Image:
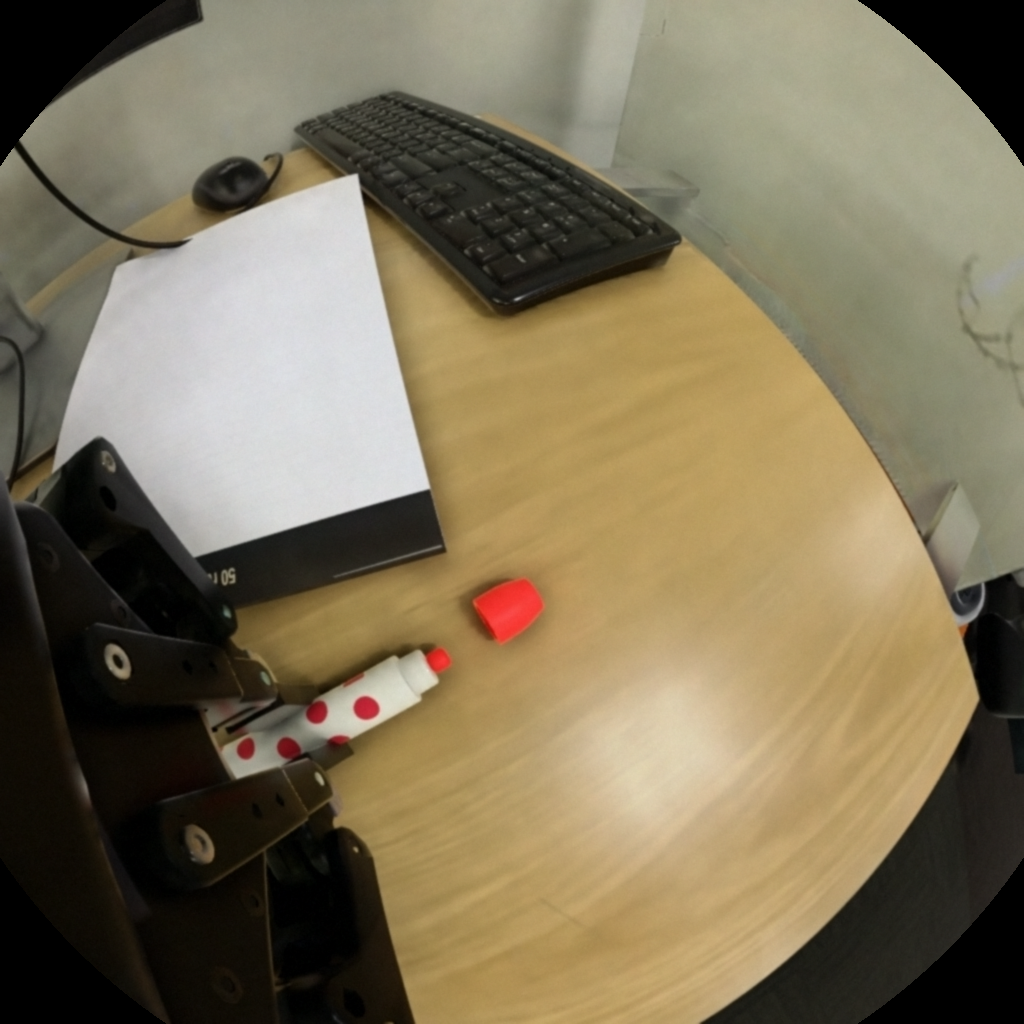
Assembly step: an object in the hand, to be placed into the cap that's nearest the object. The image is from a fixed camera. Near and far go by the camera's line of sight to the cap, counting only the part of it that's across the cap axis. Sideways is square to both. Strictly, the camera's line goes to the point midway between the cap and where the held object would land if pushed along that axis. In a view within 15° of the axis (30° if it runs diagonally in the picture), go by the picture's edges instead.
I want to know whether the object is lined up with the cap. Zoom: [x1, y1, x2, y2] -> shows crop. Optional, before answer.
[340, 520, 610, 790]
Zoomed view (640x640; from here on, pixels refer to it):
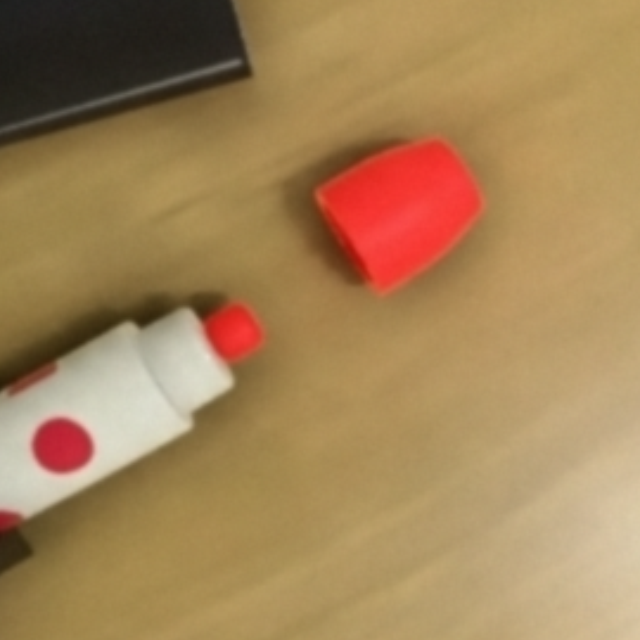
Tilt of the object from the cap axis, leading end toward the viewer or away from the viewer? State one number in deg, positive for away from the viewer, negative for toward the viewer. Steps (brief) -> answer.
If it were straight, the object would be seen about 92° from end-on
It's seen about 92° from end-on
Its rear end leans 92 - 92 = 0°
Final answer: 0
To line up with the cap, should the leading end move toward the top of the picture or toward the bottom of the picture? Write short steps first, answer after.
Leading end at x=255, y=319, cap at x=347, y=243
Gap along the axis ≈ 16.5 mm
Pushed straight in, it lands at x=358, y=257
Its miss has a component of 17.4 px toward the bottom of the picture
Scale that way ≈ 7.19 px/mm
Offset = 17.4 / 7.19 = 2.4 mm
Final answer: Up
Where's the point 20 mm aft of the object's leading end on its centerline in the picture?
x=130, y=391
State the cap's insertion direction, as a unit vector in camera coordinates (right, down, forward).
[0.84, -0.48, 0.27]
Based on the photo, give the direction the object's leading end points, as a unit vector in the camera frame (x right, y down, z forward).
[0.84, -0.48, 0.27]
